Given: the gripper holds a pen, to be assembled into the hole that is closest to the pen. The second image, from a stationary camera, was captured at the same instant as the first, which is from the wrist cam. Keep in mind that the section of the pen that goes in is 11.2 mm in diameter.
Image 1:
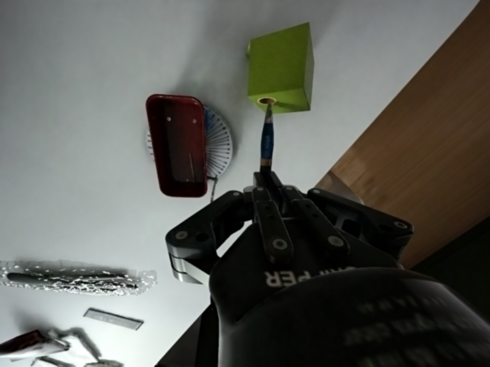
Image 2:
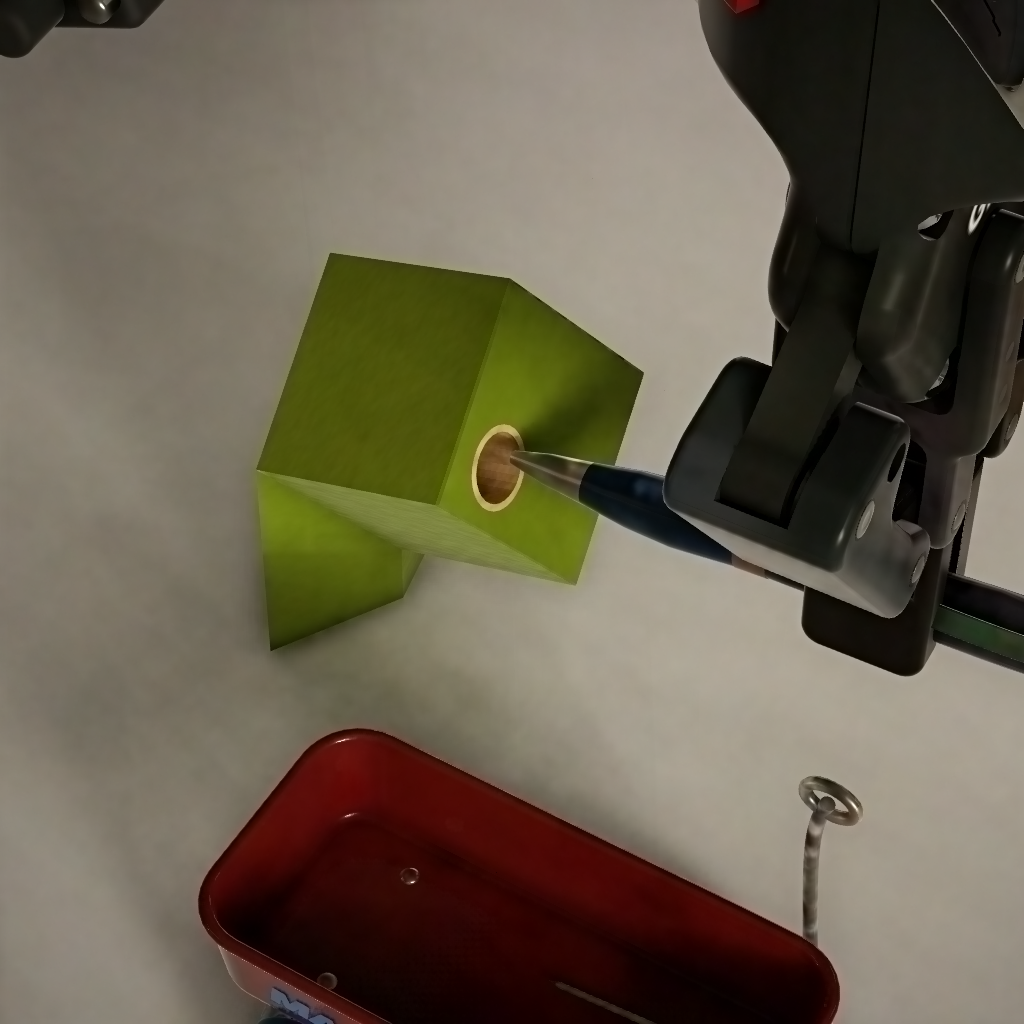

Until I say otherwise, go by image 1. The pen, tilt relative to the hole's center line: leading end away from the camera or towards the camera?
Towards
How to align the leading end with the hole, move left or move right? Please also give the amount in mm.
Left, 3 mm
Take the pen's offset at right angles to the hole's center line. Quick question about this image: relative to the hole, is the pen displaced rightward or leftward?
It's displaced rightward.
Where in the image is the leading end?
(269,103)
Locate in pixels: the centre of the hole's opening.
(266,101)
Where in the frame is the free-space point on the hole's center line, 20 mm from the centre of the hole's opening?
(265,126)
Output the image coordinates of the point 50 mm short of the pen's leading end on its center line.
(265,163)
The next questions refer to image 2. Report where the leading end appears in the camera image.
(513,456)
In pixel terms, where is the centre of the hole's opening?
(498,468)
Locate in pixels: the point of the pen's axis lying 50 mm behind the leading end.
(772,547)
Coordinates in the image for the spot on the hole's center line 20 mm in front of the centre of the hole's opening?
(591,485)
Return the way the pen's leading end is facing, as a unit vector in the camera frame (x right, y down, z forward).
[-0.87, -0.31, 0.38]
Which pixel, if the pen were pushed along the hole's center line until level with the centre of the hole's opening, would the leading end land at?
(504,455)
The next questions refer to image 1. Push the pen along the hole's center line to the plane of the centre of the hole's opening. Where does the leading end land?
(269,101)
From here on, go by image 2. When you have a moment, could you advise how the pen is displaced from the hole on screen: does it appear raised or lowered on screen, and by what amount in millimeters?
Raised, 2 mm
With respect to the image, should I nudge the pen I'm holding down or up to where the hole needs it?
down
